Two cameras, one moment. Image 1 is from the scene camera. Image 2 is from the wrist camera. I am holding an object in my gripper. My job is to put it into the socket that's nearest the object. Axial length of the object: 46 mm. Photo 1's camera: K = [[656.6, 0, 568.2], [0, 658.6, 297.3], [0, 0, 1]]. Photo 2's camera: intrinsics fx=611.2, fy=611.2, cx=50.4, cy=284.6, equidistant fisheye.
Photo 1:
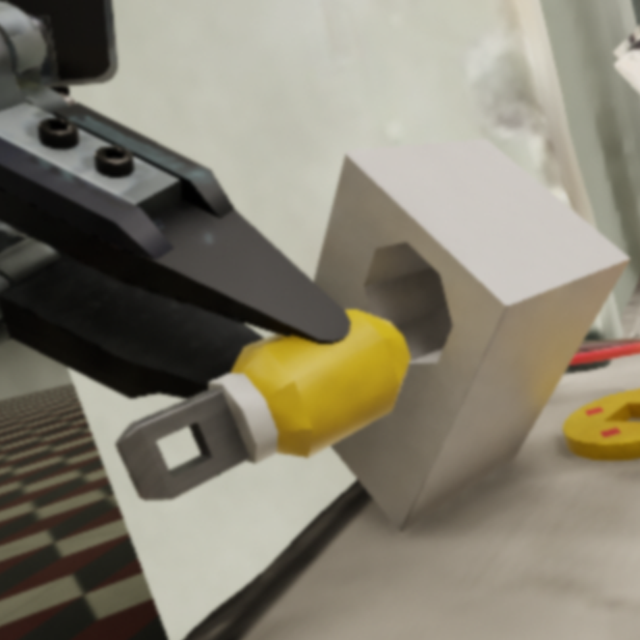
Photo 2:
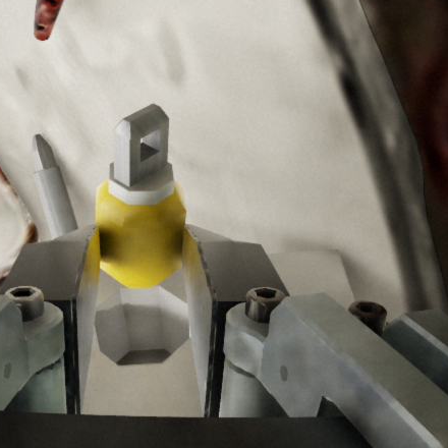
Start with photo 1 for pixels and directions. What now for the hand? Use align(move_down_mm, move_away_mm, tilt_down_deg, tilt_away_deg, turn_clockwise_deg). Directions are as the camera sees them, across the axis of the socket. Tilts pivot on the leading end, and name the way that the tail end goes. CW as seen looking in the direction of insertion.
align(-6.9, 4.3, -4, -5, 0)
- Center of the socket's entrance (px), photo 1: (406, 304)
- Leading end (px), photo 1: (392, 346)
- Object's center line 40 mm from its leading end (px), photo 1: (176, 449)
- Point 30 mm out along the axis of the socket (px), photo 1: (270, 348)
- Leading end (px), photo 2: (138, 274)
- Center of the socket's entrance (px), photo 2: (139, 323)
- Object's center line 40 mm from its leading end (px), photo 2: (141, 138)
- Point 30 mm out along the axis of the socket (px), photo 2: (127, 236)
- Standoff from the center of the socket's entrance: 9.4 mm
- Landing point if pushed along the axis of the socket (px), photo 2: (141, 299)
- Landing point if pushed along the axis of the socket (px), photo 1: (429, 332)
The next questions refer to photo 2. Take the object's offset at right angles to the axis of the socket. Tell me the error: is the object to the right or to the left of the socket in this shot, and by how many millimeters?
To the right, 1.3 millimeters
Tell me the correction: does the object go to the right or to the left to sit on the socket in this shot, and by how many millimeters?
To the left, 1.3 millimeters
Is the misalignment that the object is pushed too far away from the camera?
Yes
